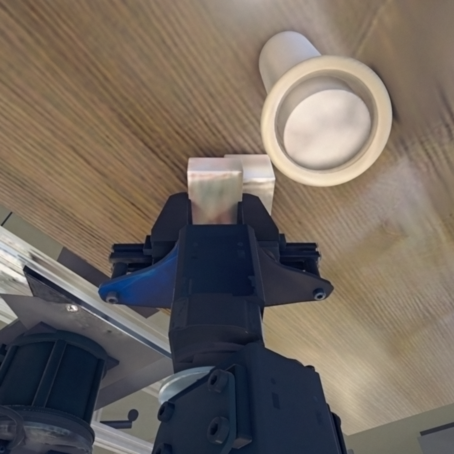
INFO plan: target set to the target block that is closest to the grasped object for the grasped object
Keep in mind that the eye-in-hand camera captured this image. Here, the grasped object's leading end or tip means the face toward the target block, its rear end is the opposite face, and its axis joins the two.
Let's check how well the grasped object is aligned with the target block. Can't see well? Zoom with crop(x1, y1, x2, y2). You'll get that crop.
crop(120, 110, 350, 340)
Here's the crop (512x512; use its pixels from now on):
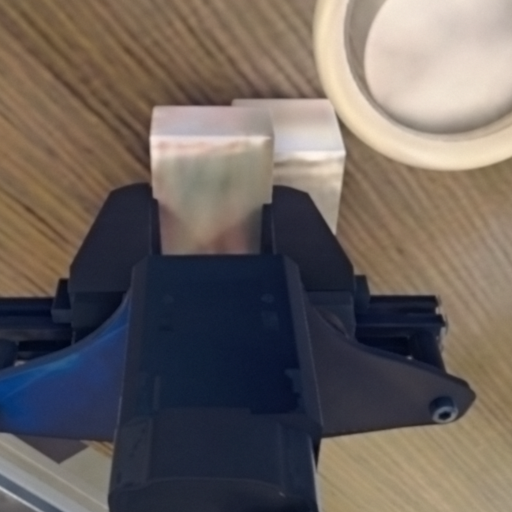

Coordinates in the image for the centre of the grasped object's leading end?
(212, 205)

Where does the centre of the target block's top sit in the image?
(287, 197)

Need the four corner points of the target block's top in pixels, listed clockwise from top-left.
(234, 151), (346, 151), (335, 240), (232, 240)

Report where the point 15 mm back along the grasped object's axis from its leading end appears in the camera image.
(212, 239)

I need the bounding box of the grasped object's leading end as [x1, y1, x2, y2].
[153, 105, 271, 289]

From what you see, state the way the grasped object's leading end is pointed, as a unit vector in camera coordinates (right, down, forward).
[-0.03, -0.63, 0.78]

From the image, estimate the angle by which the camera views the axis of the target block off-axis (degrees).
35 degrees

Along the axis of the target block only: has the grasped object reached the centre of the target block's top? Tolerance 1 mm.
yes

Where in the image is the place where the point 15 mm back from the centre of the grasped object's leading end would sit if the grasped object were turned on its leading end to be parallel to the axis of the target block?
(212, 239)

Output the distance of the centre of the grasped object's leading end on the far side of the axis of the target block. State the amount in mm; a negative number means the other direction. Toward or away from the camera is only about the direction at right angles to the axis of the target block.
0.5

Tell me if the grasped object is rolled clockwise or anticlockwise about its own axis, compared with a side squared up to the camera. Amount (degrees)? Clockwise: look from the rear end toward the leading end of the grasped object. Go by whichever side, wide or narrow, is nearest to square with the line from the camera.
clockwise, 1 degree
